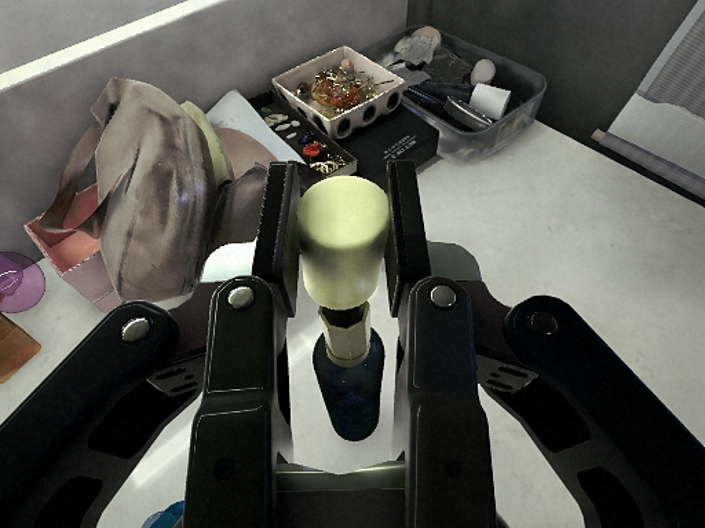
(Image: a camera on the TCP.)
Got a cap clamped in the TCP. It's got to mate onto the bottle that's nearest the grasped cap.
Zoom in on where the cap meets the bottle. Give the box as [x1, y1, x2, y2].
[210, 140, 440, 370]
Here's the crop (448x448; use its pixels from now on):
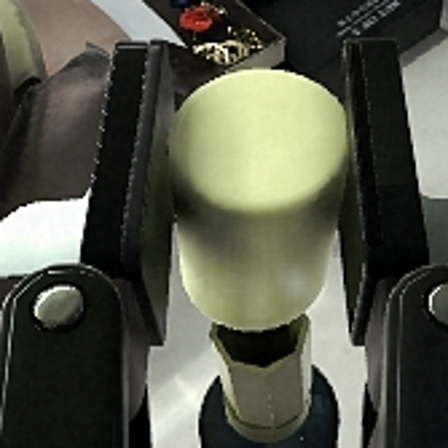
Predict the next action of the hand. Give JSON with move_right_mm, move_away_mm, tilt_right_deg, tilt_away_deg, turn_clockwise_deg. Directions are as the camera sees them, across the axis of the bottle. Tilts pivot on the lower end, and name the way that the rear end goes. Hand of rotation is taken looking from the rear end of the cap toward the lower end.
{"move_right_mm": -0.7, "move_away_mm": 2.7, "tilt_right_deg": -4, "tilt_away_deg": 2, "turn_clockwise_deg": 0}
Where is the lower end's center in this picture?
(255, 266)
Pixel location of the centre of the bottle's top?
(260, 327)
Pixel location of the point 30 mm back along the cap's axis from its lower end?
(254, 158)
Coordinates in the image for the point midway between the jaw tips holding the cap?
(257, 88)
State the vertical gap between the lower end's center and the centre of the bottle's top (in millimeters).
27.9 mm
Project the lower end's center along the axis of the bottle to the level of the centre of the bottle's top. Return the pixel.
(265, 339)
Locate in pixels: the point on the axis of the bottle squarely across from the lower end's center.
(249, 254)
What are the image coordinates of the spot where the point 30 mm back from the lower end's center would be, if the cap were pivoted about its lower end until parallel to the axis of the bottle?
(238, 153)
